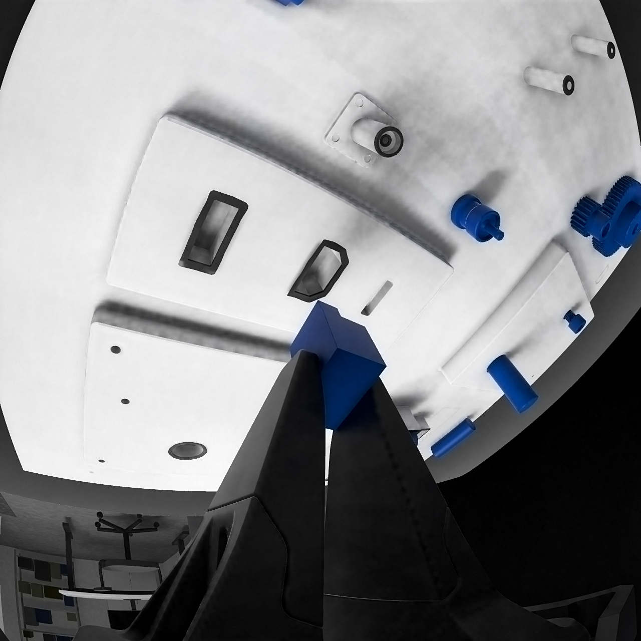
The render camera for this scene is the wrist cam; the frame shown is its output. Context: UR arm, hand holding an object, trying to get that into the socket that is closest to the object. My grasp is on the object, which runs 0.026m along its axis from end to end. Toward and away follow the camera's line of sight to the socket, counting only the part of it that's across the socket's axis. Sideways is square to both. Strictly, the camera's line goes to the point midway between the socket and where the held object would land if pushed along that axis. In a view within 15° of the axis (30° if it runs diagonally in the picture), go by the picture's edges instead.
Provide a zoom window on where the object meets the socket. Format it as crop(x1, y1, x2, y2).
crop(160, 210, 400, 450)
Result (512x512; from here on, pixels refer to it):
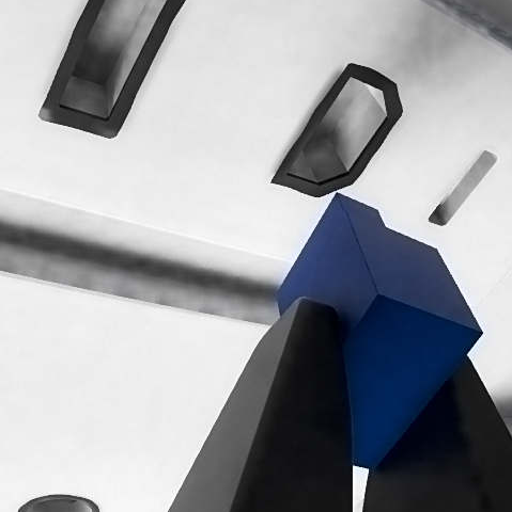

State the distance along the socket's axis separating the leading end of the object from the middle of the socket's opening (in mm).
21.0 mm

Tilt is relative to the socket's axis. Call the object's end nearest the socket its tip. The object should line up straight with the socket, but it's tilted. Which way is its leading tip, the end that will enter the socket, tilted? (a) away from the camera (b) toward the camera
a

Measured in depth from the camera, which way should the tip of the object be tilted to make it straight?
Toward the camera

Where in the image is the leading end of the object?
(332, 255)

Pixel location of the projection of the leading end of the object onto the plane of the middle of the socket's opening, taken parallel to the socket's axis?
(289, 161)

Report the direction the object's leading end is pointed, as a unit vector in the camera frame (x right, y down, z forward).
[-0.18, -0.50, 0.85]

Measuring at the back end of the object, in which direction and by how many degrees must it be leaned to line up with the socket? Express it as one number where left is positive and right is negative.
-3°

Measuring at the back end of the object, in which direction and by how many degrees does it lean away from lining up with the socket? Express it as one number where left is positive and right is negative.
+3°

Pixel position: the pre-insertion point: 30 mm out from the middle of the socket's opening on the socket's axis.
(423, 274)

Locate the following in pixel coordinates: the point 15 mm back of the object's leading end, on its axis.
(355, 327)

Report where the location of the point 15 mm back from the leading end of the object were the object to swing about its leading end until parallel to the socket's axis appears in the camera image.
(373, 343)

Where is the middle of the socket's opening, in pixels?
(343, 137)
